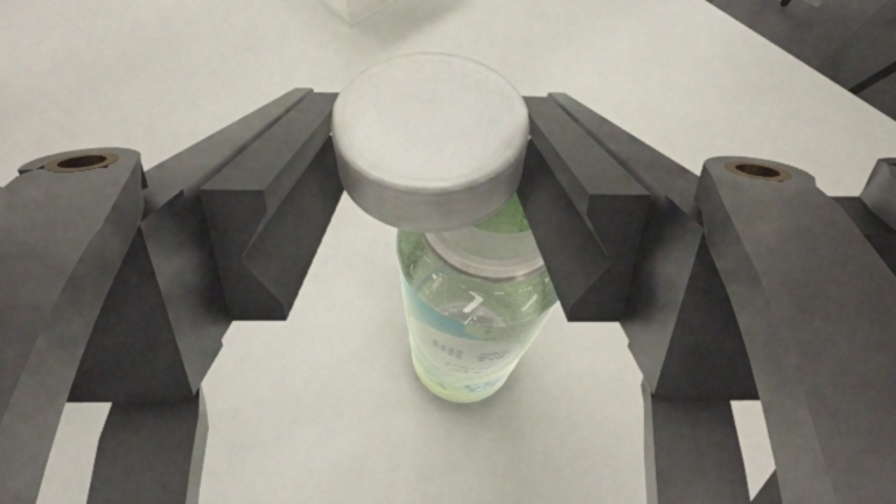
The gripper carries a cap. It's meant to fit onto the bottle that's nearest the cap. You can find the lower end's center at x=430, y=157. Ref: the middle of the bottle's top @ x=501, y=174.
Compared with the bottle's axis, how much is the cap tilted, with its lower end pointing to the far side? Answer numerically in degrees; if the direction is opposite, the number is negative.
-6.4
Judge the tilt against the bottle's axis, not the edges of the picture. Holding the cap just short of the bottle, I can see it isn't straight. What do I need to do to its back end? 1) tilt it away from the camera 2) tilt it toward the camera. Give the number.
2
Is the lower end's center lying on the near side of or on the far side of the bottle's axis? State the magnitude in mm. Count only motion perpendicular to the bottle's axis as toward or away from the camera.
2.6 mm to the near side
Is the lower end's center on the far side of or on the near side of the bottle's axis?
Near side
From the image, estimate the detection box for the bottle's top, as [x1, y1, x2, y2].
[428, 116, 575, 240]
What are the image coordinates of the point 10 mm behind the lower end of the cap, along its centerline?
x=430, y=123
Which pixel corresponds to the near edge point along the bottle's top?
x=497, y=240
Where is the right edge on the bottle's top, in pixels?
x=575, y=182
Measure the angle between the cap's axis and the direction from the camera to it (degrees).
42.6
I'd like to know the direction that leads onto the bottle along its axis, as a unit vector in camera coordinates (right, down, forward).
[-0.03, 0.43, 0.90]
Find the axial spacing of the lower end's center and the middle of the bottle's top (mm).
7.6
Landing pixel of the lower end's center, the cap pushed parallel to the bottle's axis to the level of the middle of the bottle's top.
x=431, y=176
